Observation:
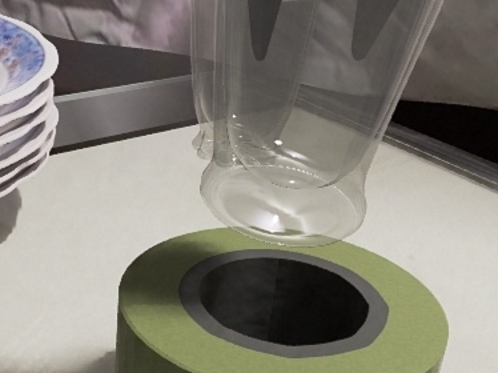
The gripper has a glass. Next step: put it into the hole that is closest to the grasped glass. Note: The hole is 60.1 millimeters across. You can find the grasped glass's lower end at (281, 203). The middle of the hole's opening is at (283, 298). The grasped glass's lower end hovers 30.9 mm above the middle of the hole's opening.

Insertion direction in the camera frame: [-0.10, 0.85, 0.52]
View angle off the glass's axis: 60°
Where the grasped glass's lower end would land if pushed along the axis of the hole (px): (270, 282)
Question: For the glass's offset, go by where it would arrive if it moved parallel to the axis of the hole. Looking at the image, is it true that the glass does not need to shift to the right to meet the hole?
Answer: No
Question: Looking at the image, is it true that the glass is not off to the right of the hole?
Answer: Yes
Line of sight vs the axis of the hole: 60°
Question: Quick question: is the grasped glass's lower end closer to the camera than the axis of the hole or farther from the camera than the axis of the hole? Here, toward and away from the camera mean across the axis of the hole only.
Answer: Farther
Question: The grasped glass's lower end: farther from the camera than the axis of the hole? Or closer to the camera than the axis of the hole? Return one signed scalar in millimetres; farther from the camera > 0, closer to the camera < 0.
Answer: 10.1
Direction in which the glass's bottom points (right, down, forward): [-0.14, 0.78, 0.60]
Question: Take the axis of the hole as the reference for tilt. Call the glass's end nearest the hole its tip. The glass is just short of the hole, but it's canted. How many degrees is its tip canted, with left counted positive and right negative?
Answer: +3°
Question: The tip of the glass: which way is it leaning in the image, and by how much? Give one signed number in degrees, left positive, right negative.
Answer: 3°
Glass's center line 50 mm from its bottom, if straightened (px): (302, 58)
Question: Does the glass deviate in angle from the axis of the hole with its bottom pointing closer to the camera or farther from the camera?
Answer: Farther
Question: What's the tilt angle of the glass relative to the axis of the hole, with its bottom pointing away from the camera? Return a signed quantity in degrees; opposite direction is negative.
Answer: 6
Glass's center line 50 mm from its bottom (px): (310, 64)
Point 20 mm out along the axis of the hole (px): (291, 247)
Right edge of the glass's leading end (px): (362, 219)
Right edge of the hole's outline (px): (370, 311)
